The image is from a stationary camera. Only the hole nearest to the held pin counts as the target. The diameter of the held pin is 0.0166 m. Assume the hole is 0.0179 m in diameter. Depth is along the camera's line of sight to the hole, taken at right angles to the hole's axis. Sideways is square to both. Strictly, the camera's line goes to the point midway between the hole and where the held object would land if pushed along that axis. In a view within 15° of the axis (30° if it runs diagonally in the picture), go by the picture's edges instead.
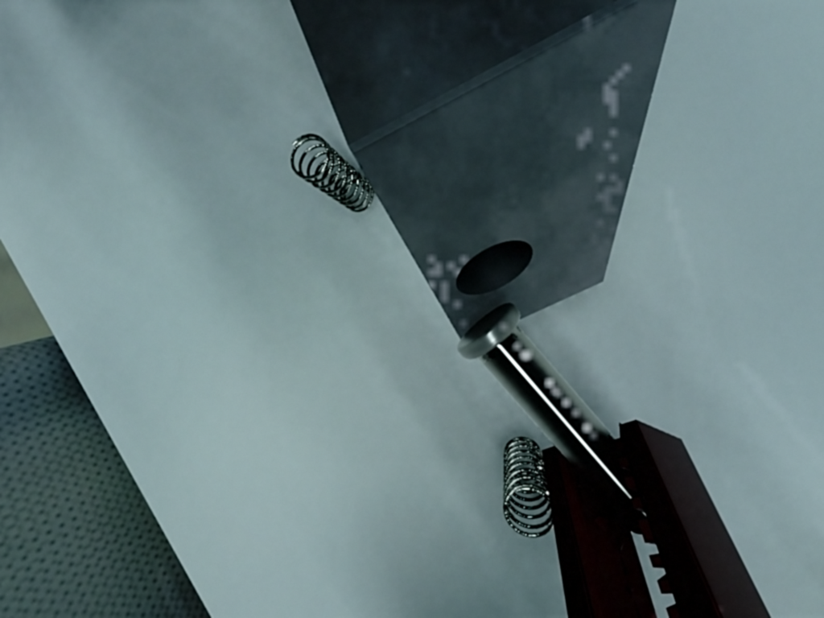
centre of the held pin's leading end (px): (482, 325)
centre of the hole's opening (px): (494, 269)
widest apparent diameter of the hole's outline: 84 px
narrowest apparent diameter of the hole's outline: 40 px
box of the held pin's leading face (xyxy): [455, 301, 511, 349]
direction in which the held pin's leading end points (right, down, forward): [-0.66, -0.75, -0.05]
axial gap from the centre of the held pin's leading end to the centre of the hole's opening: 7 mm
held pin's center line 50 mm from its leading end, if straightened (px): (606, 575)
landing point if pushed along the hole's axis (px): (469, 299)
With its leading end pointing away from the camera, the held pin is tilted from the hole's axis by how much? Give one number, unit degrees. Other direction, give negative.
-35.4
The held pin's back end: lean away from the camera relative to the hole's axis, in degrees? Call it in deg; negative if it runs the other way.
35.4
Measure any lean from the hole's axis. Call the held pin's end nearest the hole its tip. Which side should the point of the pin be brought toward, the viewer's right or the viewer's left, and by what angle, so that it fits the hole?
The viewer's right, 13.0°
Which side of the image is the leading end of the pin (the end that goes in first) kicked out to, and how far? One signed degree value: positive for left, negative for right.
13.0°
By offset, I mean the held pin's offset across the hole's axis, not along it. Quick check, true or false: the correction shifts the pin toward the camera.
True
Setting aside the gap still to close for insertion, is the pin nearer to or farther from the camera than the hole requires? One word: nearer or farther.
farther
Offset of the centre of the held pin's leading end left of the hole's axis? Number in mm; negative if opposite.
8
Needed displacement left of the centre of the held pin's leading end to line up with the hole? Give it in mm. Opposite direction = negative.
-8
